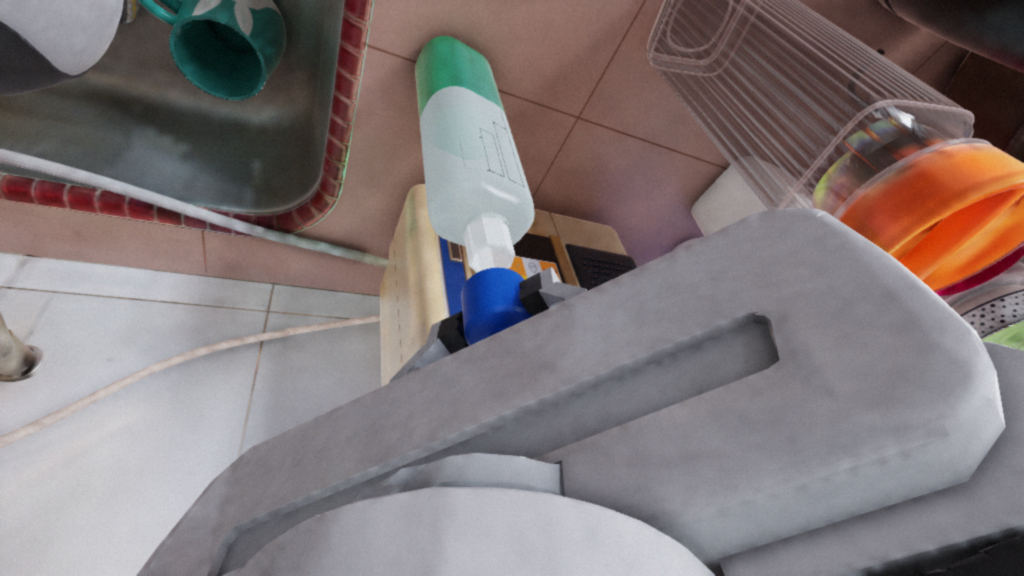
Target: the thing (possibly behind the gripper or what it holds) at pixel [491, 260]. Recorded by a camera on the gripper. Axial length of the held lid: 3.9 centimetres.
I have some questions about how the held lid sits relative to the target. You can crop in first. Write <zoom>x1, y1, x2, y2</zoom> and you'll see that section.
<zoom>390, 180, 610, 400</zoom>
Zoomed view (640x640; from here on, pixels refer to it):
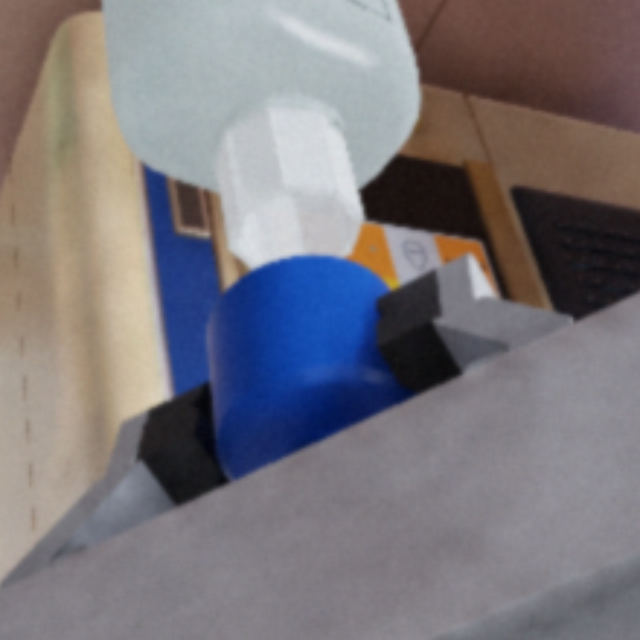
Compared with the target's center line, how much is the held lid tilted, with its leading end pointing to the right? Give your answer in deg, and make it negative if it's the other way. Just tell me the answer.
1
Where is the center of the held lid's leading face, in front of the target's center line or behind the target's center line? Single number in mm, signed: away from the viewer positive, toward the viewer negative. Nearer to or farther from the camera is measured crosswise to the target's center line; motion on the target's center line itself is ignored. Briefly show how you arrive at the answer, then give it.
Leading end at (304, 327), target at (296, 233)
Gap along the axis ≈ 30.2 mm
Pushed straight on, it lands at (275, 183)
Its miss has a component of 52.8 px toward the viewer
Scale that way ≈ 4.09 px/mm
Offset = 52.8 / 4.09 = 12.9 mm
Final answer: -12.9
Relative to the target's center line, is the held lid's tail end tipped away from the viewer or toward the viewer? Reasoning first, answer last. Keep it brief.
Leading end at (304, 327)
20 mm back along its center line: (320, 424)
If it were straight, that would be at (326, 439)
The difference has a component of 13.3 px toward the viewer
At about 3.94 px/mm, that's 13.3 / 3.94 = 3.4 mm
Its tail end leans asin(3.4 / 20) = 10° that way, so its leading end points away from the viewer
Final answer: toward
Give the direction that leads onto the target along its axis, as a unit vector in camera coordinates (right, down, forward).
[-0.18, -0.77, 0.61]
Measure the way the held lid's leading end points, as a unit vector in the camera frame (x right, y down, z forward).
[-0.14, -0.66, 0.74]
